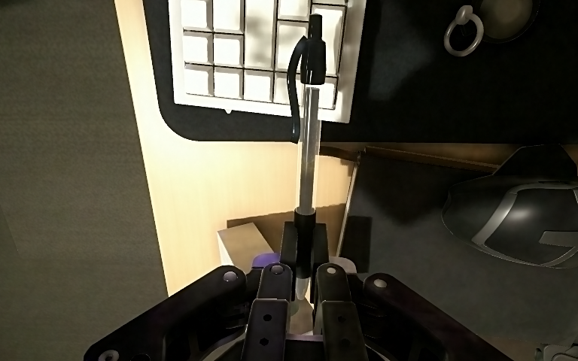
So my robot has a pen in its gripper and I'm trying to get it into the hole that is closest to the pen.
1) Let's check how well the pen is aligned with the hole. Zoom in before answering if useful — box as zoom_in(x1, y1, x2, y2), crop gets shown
zoom_in(250, 220, 380, 350)
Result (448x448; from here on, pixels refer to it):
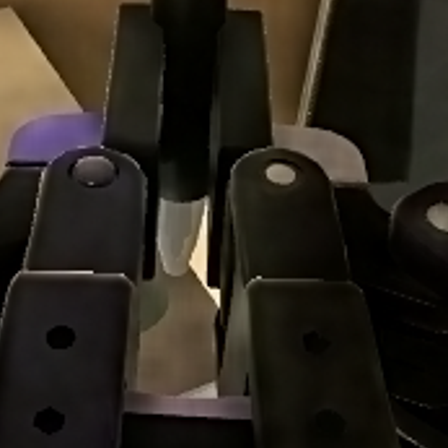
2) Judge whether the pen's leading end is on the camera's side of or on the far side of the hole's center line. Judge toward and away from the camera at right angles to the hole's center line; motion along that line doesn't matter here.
Camera's side
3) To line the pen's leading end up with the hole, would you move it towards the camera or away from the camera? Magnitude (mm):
2.9 mm away
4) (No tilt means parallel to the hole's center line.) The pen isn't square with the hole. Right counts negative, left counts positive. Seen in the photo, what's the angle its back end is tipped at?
-4°
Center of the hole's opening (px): (120, 299)
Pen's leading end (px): (175, 268)
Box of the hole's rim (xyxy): [71, 265, 169, 336]
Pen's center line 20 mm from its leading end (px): (180, 165)
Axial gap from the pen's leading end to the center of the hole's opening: 8.7 mm
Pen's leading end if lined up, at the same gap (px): (118, 258)
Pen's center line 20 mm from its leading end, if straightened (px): (172, 166)
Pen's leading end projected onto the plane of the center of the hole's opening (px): (176, 309)
